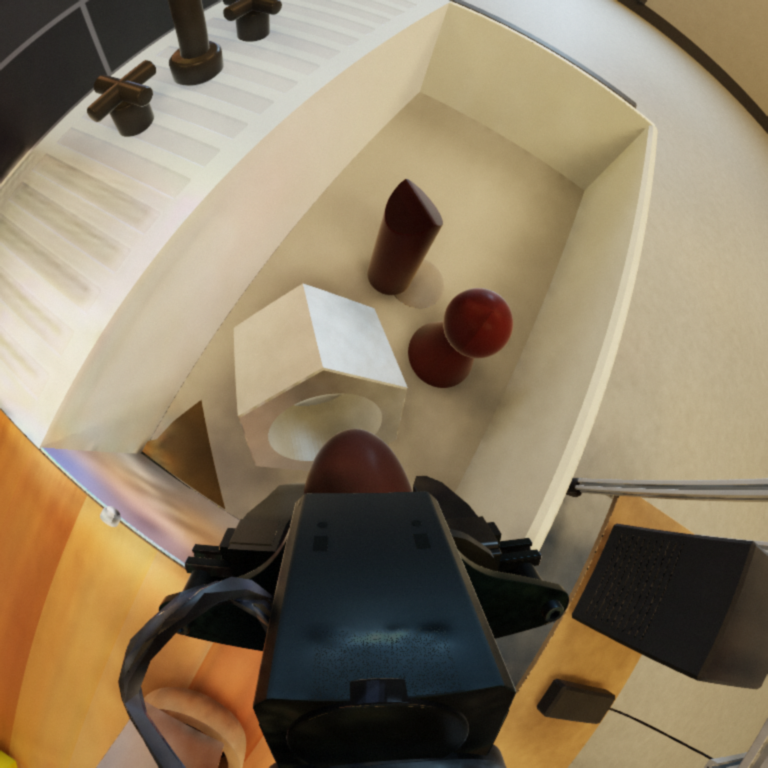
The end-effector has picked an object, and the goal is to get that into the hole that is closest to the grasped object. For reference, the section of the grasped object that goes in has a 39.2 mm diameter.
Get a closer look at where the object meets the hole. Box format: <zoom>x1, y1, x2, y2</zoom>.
<zoom>200, 260, 520, 580</zoom>
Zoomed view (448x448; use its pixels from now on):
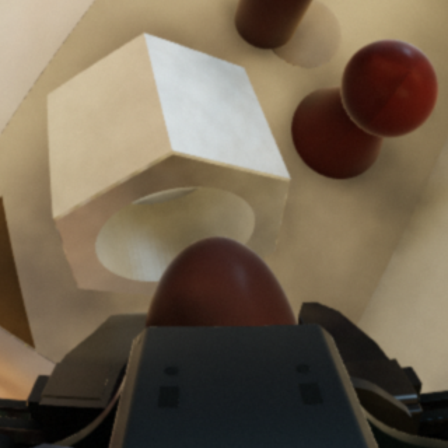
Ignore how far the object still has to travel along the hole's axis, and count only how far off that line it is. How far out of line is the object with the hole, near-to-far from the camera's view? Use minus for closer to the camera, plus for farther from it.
-7.0 mm
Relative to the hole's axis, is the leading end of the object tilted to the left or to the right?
Right
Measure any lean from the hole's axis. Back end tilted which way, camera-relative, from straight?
Away from the camera.
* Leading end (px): [212, 238]
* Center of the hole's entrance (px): [176, 239]
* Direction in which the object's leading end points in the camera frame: [-0.10, -0.92, 0.37]
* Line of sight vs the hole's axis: 57.2°
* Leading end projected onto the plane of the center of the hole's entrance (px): [206, 216]
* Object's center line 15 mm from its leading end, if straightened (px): [227, 288]
